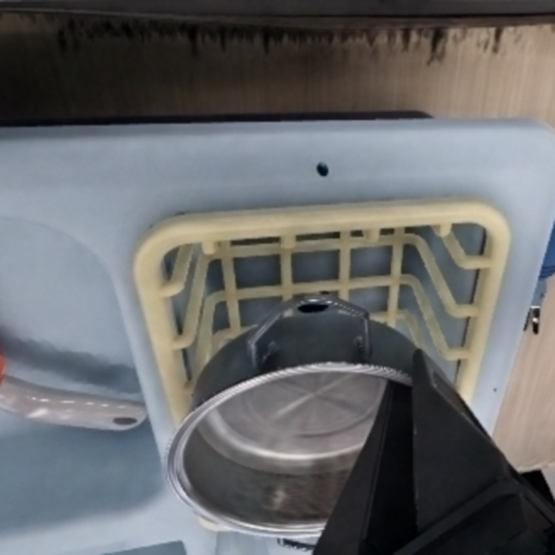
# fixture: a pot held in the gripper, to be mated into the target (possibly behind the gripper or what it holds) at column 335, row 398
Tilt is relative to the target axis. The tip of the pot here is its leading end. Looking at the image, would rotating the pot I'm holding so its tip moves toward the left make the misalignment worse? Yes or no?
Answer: No
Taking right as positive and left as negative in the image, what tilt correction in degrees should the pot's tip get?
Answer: -3.9°
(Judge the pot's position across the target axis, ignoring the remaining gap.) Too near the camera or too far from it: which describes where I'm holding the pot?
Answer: Too near the camera.
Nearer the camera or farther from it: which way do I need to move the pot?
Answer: Farther from it.
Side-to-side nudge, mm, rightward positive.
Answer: 7 mm
